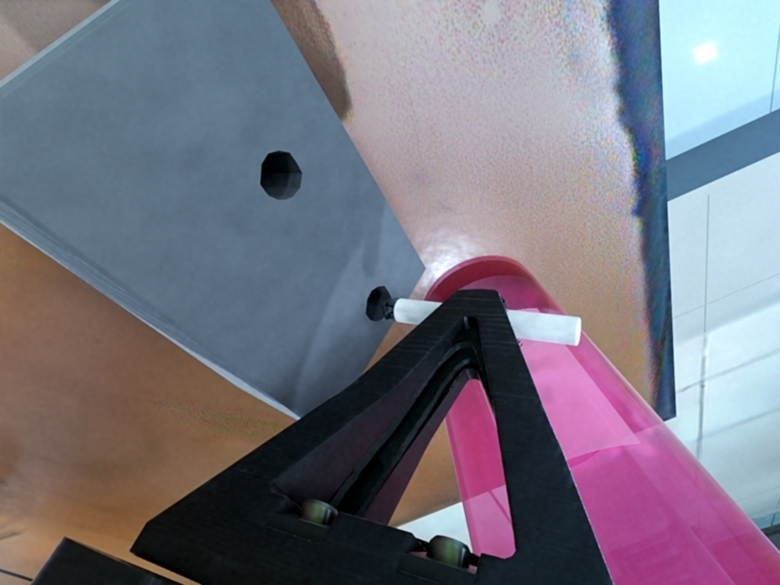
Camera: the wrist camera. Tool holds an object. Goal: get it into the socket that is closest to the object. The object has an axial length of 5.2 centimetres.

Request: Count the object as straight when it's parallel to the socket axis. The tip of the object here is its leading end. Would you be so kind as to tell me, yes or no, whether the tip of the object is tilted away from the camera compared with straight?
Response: No

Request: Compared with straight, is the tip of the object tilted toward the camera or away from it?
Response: The tip is tilted 10° toward the camera.

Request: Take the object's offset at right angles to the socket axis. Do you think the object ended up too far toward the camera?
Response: Yes

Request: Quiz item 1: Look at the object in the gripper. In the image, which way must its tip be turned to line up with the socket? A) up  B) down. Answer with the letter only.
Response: A

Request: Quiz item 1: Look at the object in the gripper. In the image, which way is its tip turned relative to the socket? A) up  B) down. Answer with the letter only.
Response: B
